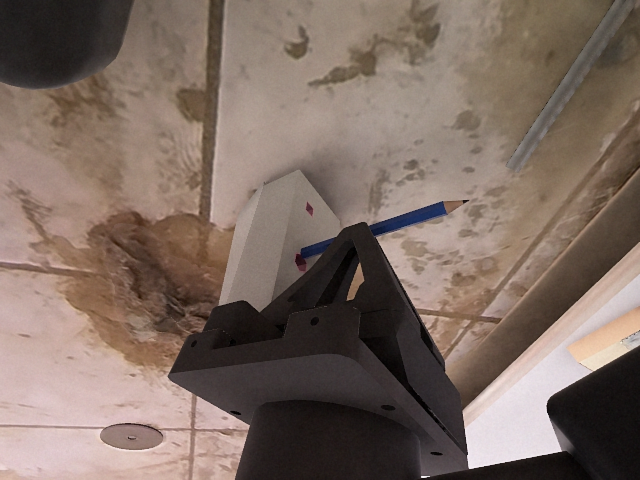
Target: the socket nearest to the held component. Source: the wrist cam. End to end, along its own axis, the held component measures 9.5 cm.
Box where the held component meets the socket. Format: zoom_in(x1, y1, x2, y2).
zoom_in(250, 200, 350, 300)
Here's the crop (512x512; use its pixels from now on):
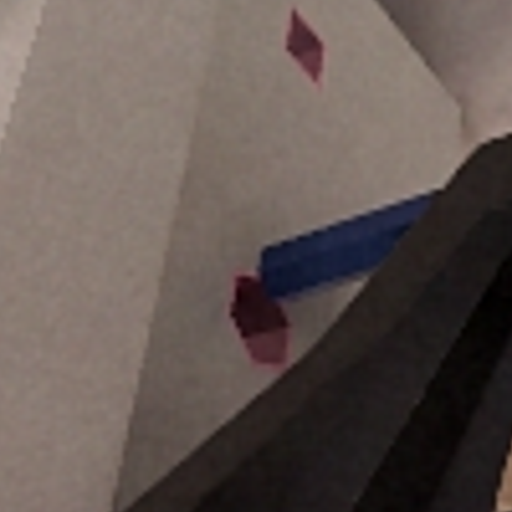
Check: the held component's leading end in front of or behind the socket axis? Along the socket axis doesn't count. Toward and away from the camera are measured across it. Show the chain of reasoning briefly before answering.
Leading end at (274, 275), socket at (260, 320)
Gap along the axis ≈ 1.8 mm
Pushed straight in, it lands at (261, 279)
Its miss has a component of 13.1 px away from the viewer
Scale that way ≈ 4.41 px/mm
Offset = 13.1 / 4.41 = 3.0 mm
Final answer: behind
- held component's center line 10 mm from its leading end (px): (346, 252)
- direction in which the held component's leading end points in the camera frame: [-0.84, 0.28, 0.46]
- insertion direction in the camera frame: [-0.84, 0.29, 0.45]
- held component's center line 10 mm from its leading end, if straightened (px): (346, 252)
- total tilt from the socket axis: 1°
